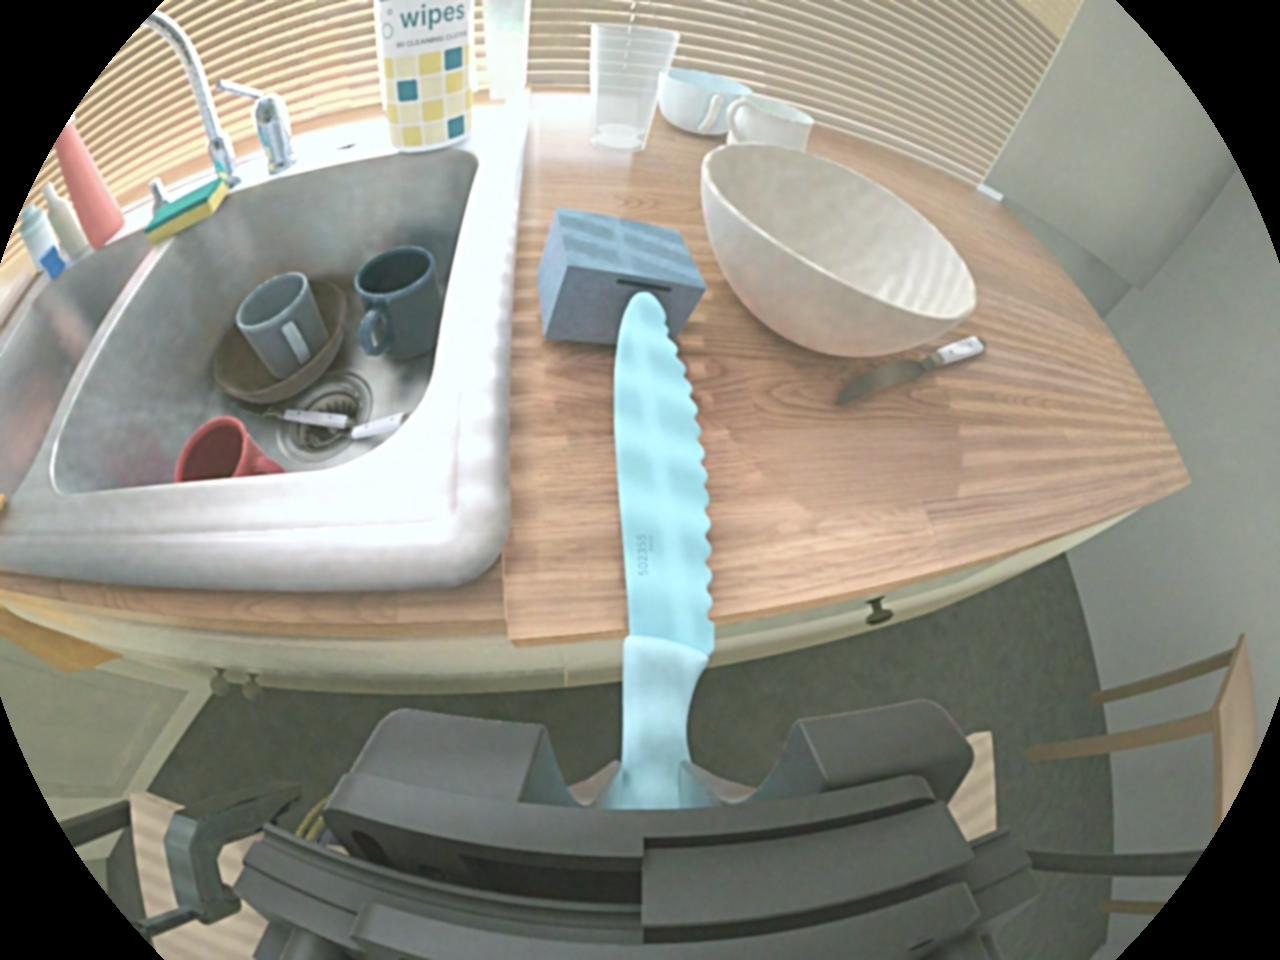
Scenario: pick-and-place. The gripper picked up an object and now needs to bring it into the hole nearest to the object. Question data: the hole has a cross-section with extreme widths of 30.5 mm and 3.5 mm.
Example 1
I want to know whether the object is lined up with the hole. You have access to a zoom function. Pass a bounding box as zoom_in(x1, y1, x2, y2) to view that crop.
zoom_in(540, 240, 770, 470)
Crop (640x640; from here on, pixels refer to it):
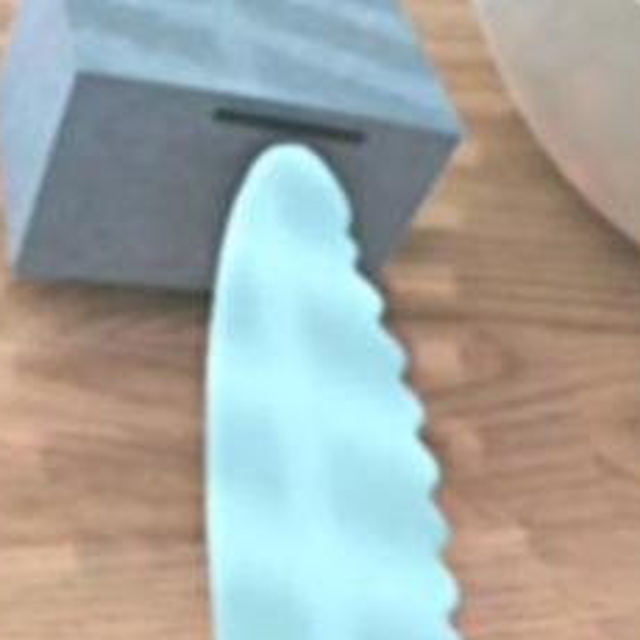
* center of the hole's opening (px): [292, 126]
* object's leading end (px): [296, 148]
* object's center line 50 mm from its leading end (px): [304, 381]
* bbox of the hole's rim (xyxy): [212, 108, 367, 145]
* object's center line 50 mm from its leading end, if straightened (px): [369, 358]
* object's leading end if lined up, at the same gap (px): [299, 147]
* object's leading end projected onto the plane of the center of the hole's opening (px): [289, 127]
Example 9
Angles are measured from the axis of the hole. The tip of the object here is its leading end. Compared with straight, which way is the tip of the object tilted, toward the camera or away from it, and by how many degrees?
Toward the camera, 2.3°
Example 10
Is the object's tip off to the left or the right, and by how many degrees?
The right, 12.2°
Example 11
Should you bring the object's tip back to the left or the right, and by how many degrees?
The left, 12.2°
